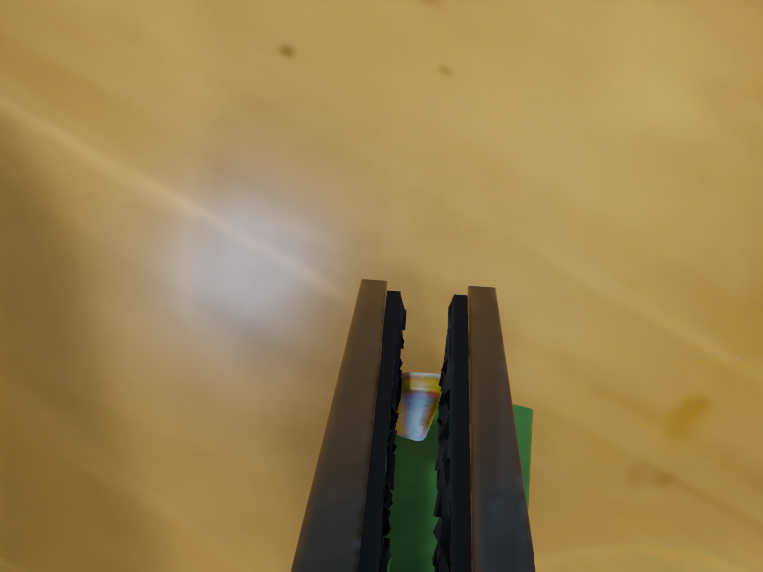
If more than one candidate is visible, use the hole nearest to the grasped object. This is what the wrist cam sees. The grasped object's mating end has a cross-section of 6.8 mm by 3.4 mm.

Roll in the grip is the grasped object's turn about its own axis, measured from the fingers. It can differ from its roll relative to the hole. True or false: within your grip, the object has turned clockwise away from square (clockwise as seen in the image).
True
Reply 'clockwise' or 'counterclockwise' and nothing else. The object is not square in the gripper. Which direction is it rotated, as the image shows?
clockwise
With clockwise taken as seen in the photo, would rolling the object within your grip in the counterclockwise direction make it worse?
No
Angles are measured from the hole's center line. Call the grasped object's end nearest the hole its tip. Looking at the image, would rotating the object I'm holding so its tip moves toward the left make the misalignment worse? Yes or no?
No
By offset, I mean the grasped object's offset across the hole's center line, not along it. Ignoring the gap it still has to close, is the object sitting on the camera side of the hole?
No
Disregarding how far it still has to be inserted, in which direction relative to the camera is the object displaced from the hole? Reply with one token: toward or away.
away
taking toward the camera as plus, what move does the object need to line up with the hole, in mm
+8 mm
